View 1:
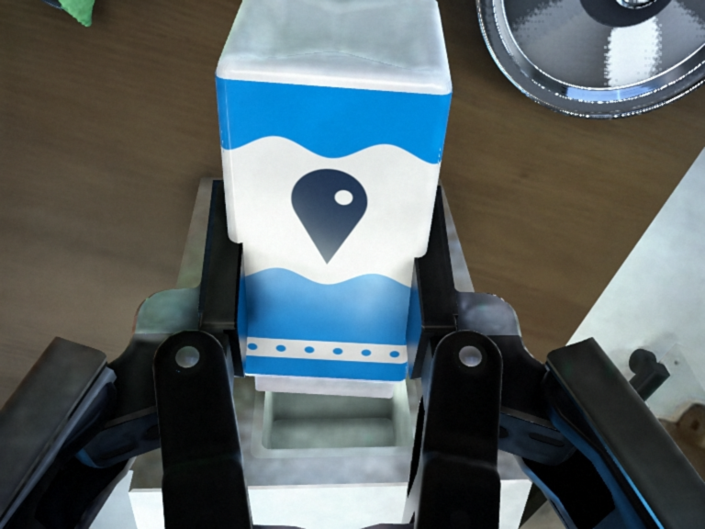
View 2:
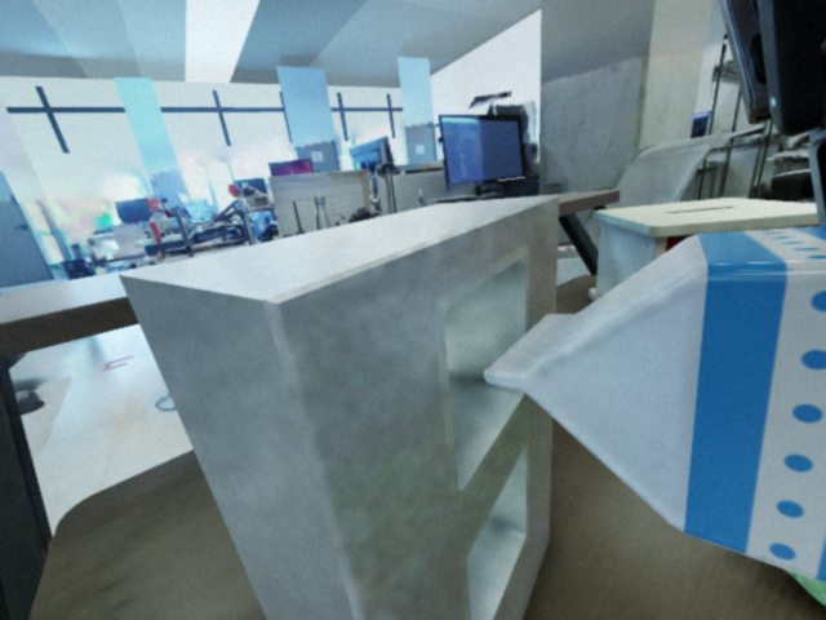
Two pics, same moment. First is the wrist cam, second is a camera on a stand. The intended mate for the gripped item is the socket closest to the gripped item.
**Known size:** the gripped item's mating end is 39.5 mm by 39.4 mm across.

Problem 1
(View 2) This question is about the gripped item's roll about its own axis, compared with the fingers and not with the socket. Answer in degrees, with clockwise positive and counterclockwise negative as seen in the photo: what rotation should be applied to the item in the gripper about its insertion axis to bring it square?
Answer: -5°
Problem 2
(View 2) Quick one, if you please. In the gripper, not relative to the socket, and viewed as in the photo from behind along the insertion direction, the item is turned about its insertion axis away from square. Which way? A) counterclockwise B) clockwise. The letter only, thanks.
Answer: B
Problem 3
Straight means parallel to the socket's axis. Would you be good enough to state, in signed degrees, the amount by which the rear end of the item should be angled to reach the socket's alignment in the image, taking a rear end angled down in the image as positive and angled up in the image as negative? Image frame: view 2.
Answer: +3°
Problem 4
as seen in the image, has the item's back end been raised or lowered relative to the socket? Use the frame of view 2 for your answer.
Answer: it's been raised.
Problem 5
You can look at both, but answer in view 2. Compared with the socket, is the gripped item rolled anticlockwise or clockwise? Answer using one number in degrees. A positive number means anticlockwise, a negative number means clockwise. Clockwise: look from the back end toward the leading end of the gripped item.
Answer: -5
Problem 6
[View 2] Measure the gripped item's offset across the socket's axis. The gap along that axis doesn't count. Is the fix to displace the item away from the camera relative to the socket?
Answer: No
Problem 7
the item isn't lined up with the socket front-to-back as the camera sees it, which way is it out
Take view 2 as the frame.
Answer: back, away from the camera
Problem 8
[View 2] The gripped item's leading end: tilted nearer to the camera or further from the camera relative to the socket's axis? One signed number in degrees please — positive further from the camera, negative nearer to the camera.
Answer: +3
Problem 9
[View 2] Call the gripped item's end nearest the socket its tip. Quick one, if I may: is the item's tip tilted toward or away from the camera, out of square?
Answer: Away
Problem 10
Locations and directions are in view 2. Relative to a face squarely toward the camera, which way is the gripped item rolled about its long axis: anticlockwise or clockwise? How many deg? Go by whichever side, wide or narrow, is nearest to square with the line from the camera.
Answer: anticlockwise, 22°
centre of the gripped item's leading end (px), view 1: [324, 392]
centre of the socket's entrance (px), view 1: [336, 390]
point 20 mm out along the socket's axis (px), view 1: [337, 340]
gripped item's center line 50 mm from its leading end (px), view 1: [329, 256]
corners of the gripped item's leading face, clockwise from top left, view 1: [257, 383], [391, 391], [391, 400], [256, 392]
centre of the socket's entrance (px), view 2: [495, 362]
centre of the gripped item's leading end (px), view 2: [519, 342]
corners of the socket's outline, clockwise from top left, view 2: [442, 311], [525, 255], [526, 391], [459, 495]
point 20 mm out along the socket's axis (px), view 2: [592, 383]
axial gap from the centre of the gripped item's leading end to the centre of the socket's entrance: 4.3 mm
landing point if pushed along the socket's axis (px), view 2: [501, 339]
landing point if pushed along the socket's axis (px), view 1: [323, 402]
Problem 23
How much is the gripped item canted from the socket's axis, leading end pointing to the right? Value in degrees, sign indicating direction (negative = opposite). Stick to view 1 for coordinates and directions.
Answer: -1
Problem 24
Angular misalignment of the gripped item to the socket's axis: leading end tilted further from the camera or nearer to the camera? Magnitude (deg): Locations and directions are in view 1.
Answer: further, 4°
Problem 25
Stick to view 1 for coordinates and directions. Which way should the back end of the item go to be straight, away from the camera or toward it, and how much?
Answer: Away from the camera, 4 degrees.
